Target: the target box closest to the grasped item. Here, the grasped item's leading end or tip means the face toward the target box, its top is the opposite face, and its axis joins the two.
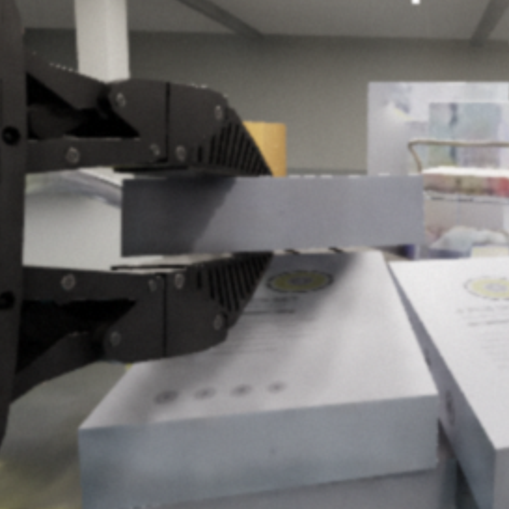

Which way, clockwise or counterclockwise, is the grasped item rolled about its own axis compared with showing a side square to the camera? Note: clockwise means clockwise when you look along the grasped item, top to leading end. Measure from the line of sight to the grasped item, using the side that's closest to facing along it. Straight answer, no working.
clockwise

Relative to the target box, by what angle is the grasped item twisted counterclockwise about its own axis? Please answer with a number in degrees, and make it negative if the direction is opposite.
-1

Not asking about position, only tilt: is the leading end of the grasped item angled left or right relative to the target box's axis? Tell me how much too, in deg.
0°

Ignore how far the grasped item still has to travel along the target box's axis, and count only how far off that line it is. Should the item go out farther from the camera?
No

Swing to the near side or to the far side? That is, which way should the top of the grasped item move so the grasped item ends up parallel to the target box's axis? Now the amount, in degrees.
near side, 11°

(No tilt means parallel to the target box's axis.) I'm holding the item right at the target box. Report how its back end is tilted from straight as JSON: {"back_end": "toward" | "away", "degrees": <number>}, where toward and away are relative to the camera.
{"back_end": "away", "degrees": 11}

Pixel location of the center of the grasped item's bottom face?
(304, 237)

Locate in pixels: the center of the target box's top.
(296, 300)

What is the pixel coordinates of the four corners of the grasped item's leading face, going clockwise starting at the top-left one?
(120, 257), (241, 234), (383, 229), (425, 243)

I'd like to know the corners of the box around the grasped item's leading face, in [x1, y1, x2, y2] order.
[120, 229, 425, 257]

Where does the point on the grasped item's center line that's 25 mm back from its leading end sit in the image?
(303, 196)

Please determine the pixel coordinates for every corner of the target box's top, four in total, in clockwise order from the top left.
(226, 255), (381, 250), (440, 394), (75, 430)

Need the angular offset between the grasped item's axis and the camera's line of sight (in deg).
87°

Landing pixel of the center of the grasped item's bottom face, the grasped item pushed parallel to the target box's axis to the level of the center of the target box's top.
(304, 282)
